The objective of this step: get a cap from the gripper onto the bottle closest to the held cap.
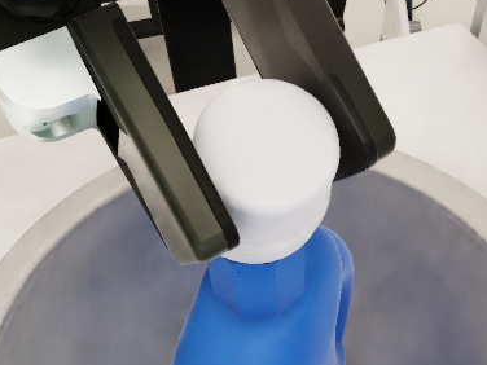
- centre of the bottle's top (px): [254, 222]
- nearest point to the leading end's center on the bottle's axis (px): [252, 195]
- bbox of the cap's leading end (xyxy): [180, 129, 322, 264]

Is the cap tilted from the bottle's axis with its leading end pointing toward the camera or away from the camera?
away

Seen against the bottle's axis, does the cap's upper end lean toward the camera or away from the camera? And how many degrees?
toward, 23°
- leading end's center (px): [252, 194]
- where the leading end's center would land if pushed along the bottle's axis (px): [254, 221]
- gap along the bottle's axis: 7.5 mm

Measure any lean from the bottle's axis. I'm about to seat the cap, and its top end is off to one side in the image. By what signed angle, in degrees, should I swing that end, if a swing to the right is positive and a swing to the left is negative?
-7°

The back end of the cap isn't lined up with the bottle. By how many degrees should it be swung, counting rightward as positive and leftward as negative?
-7°
